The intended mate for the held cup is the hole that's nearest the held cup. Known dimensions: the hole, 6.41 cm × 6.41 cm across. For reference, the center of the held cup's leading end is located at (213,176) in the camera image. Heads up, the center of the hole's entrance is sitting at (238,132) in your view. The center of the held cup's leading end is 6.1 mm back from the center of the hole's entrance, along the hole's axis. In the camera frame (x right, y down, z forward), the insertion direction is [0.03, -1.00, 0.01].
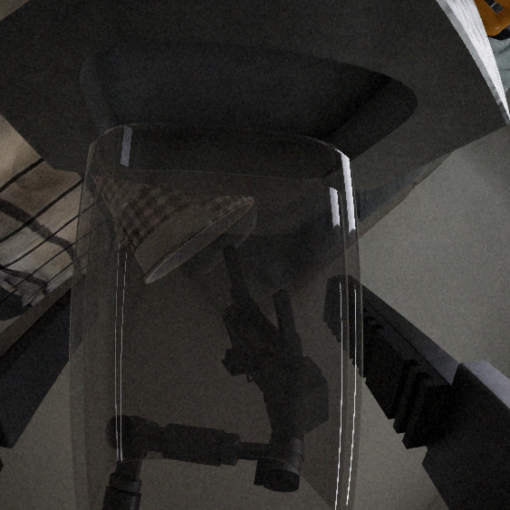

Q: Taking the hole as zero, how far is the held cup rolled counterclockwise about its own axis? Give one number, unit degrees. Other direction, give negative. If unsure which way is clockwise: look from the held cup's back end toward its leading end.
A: -1
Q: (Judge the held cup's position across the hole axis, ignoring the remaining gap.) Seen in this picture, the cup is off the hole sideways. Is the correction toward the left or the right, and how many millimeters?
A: Toward the right, 5.9 mm
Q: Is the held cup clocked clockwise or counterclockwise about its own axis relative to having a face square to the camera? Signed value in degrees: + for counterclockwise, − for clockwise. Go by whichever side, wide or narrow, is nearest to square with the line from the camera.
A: -7
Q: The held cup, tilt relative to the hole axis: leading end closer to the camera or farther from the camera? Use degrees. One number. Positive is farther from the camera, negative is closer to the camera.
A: +4
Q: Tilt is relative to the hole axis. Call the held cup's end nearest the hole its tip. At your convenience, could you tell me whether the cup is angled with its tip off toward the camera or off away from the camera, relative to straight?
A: Away
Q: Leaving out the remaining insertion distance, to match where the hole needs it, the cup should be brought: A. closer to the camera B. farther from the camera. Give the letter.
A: A
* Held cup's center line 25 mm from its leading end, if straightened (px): (209,273)
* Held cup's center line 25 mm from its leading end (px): (211,272)
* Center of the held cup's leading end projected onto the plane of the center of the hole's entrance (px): (213,155)
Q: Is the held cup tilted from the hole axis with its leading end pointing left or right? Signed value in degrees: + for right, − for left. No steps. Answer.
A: -1
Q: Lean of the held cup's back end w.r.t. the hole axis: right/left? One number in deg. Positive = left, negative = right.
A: -1
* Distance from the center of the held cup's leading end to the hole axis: 15.8 mm
